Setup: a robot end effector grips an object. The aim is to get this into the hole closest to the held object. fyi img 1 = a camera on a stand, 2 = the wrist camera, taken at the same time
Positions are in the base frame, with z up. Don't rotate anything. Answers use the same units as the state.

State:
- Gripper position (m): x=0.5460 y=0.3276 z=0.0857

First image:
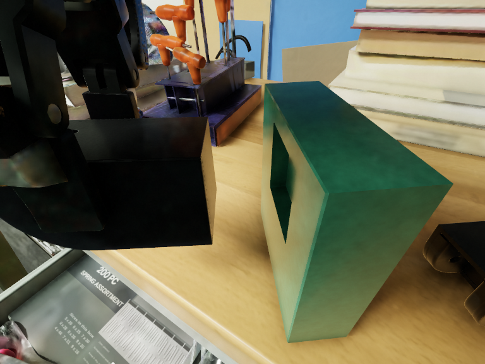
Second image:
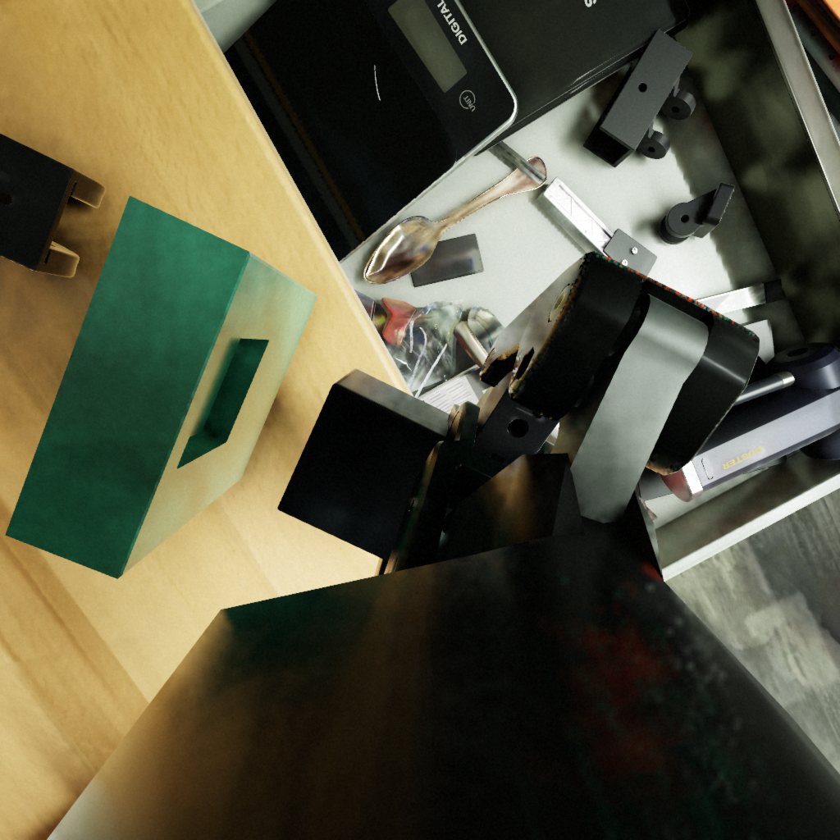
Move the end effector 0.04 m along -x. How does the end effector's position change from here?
x=-0.0400 y=0.0000 z=0.0000
